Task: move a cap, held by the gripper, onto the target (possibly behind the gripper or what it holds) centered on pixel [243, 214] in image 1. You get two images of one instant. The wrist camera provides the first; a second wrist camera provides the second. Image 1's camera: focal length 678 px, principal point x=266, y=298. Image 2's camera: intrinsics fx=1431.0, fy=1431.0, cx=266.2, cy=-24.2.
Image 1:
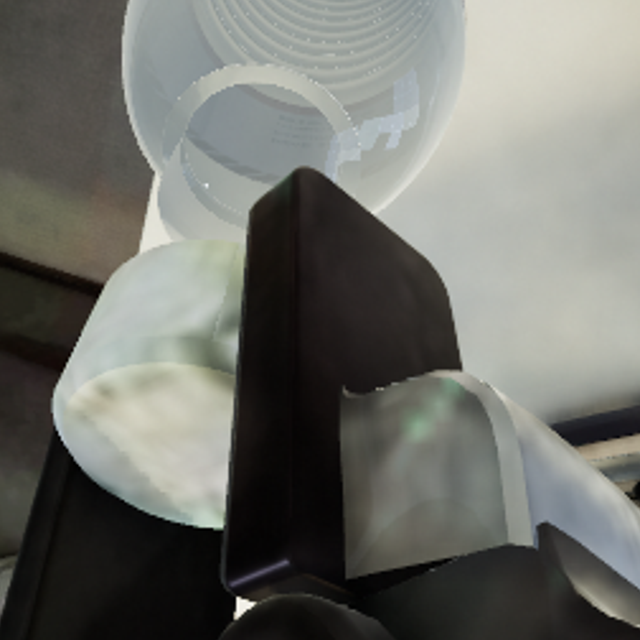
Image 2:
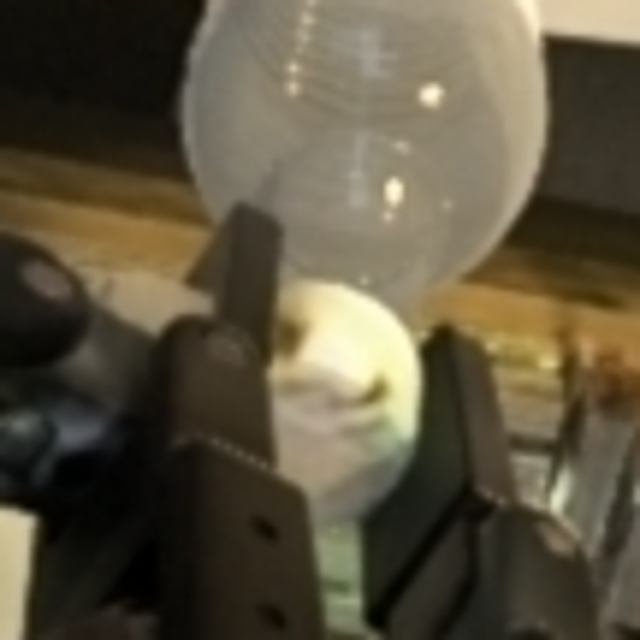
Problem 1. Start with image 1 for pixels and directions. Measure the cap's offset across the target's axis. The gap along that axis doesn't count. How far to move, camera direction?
3 mm away from the camera.
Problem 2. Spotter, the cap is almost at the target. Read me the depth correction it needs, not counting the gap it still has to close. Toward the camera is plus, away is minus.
-3 mm
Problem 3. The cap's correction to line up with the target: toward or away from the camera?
Away
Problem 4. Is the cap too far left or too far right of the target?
right
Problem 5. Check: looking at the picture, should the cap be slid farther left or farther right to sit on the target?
Farther left
